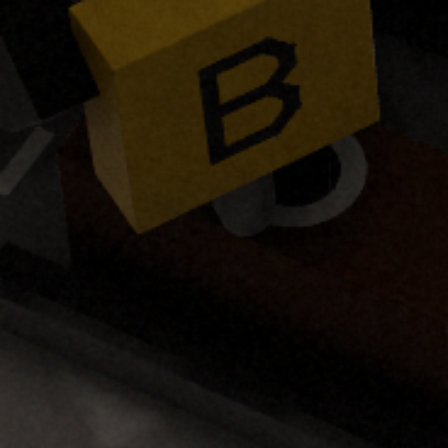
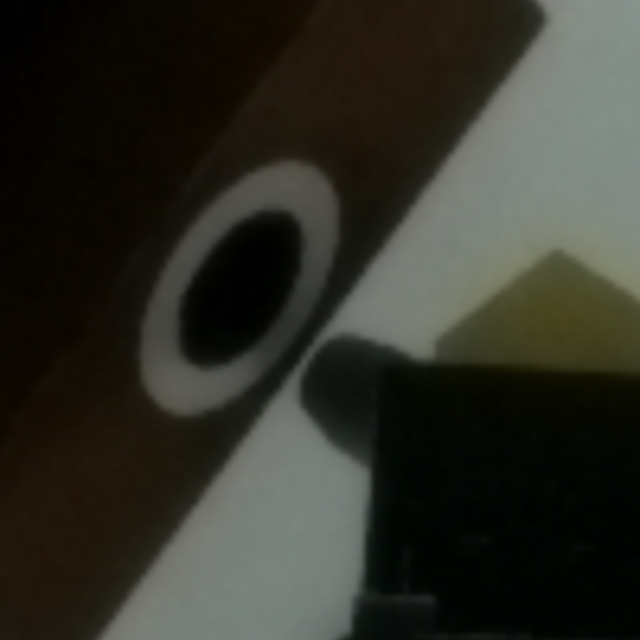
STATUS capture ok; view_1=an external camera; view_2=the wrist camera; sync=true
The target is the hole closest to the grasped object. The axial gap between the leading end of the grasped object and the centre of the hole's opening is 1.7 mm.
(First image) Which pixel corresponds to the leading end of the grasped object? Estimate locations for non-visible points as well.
(246, 219)
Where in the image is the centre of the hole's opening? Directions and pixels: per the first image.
(294, 170)
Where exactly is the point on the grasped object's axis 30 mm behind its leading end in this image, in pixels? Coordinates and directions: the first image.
(221, 15)
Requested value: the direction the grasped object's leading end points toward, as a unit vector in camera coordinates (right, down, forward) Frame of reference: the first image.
[0.07, 0.62, 0.78]
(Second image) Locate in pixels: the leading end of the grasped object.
(324, 369)
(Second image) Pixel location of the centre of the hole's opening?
(240, 290)
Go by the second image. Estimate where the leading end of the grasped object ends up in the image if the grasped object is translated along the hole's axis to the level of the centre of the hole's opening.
(301, 353)
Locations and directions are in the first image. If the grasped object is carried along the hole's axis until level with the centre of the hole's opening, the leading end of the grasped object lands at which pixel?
(247, 230)
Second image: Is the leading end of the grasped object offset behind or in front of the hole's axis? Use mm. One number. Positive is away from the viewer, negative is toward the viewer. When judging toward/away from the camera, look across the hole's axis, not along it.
+8.4
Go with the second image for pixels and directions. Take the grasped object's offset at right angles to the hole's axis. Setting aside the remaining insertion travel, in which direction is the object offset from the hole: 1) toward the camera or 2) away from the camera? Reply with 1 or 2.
2
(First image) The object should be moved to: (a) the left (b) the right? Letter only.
b
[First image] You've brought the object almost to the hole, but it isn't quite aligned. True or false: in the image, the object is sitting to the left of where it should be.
True
